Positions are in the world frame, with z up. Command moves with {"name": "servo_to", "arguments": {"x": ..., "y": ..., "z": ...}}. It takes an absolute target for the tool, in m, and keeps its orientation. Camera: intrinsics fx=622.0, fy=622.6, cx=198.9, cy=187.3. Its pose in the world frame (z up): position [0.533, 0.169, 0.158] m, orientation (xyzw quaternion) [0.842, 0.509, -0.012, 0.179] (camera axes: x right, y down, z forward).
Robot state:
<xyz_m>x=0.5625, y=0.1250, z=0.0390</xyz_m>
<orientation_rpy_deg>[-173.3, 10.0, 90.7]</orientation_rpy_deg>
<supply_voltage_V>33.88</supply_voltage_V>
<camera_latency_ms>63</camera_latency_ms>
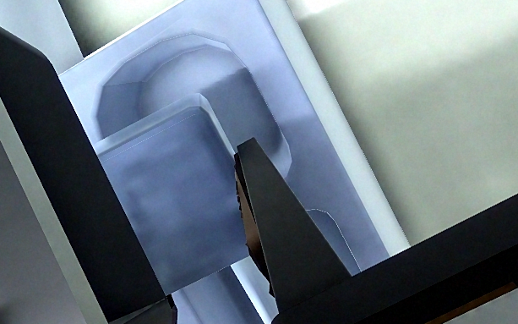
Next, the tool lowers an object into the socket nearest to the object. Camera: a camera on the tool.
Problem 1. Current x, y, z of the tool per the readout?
x=0.5625, y=0.1250, z=0.0390
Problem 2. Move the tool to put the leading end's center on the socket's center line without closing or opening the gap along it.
{"name": "servo_to", "arguments": {"x": 0.5563, "y": 0.1298, "z": 0.0390}}
